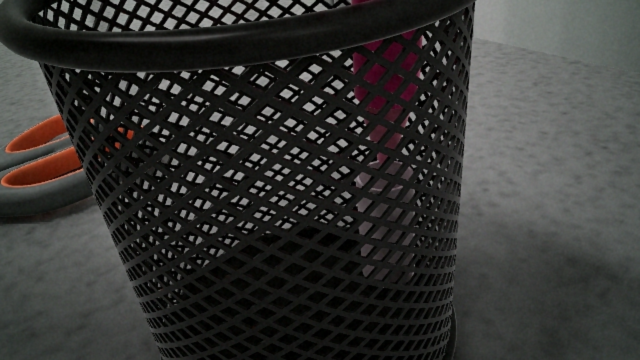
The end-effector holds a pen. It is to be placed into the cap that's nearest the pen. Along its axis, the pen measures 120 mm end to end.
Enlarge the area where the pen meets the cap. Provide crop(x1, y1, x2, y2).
crop(330, 70, 500, 240)
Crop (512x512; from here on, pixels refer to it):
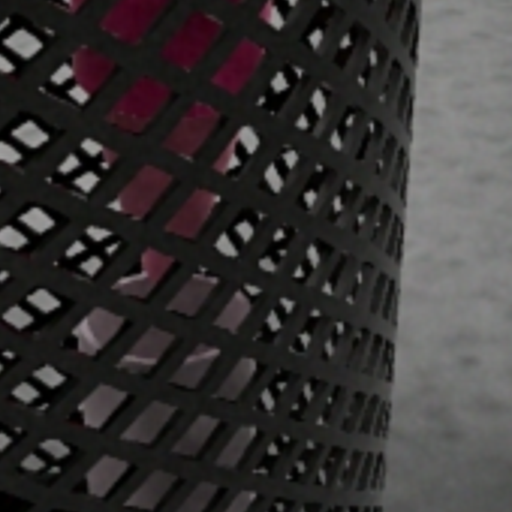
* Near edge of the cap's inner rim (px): (166, 359)
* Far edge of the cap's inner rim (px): (163, 275)
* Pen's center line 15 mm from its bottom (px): (167, 142)
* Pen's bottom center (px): (164, 277)
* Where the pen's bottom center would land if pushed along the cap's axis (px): (166, 314)
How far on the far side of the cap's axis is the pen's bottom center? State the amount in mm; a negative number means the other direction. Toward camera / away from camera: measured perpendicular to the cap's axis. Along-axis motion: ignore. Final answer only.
0.2
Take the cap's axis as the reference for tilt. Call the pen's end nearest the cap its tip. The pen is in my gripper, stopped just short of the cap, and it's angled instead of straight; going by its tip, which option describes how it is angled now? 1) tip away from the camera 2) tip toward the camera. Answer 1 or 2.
1
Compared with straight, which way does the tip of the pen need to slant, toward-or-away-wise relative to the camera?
Toward the camera
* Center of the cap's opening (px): (165, 315)
